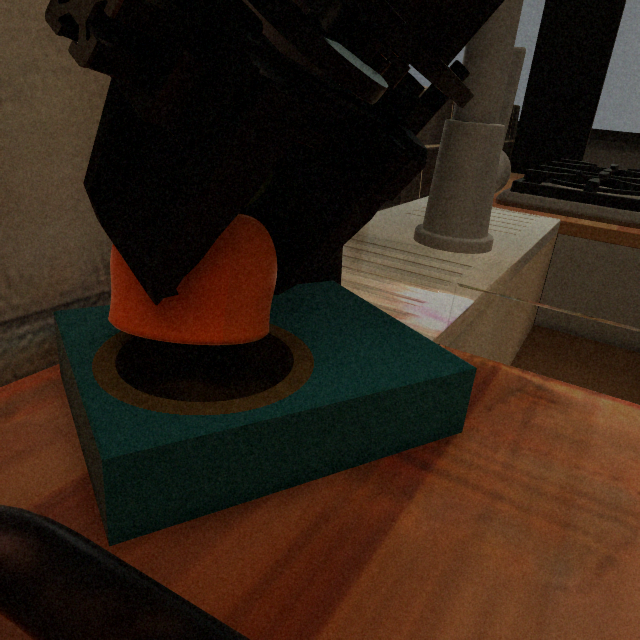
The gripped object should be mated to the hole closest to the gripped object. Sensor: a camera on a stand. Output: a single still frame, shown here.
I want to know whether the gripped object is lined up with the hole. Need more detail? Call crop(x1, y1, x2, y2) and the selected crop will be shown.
crop(0, 180, 340, 520)
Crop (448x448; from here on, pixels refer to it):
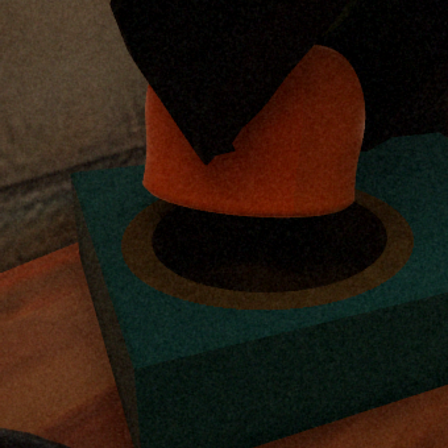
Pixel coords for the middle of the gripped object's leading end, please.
(252, 192)
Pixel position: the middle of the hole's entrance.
(272, 231)
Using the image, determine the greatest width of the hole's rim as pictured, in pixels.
235 px
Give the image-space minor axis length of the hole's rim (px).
107 px
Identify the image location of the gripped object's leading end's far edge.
(251, 173)
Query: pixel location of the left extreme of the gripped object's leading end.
(143, 183)
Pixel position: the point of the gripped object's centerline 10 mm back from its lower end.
(256, 137)
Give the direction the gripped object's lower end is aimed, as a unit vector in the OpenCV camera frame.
[-0.13, 0.98, 0.18]
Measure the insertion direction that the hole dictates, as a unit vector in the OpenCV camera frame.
[-0.09, 0.92, 0.39]
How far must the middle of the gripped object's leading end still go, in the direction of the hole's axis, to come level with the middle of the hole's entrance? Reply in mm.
6.9 mm
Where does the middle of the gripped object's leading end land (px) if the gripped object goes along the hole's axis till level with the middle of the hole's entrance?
(252, 226)
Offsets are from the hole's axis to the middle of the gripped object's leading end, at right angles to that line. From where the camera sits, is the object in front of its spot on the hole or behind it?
behind
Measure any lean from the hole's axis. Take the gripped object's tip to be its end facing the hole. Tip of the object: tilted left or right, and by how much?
Left by 5°
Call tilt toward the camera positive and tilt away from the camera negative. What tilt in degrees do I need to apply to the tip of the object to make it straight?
-12°
